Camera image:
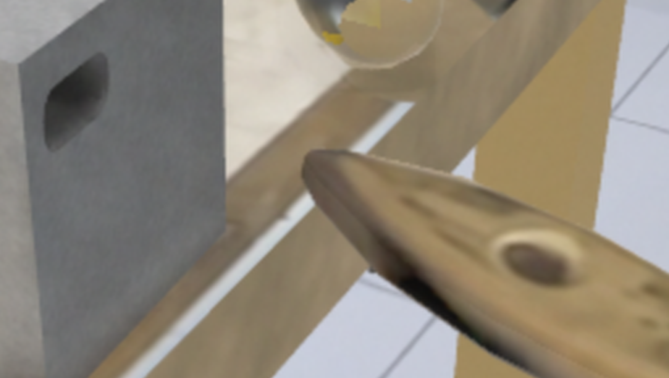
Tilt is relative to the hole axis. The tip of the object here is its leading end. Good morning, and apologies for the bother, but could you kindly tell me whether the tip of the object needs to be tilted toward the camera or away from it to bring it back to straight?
Toward
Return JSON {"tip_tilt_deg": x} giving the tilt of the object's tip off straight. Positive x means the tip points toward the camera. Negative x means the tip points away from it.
{"tip_tilt_deg": -6}
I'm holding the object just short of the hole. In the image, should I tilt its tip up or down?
Down
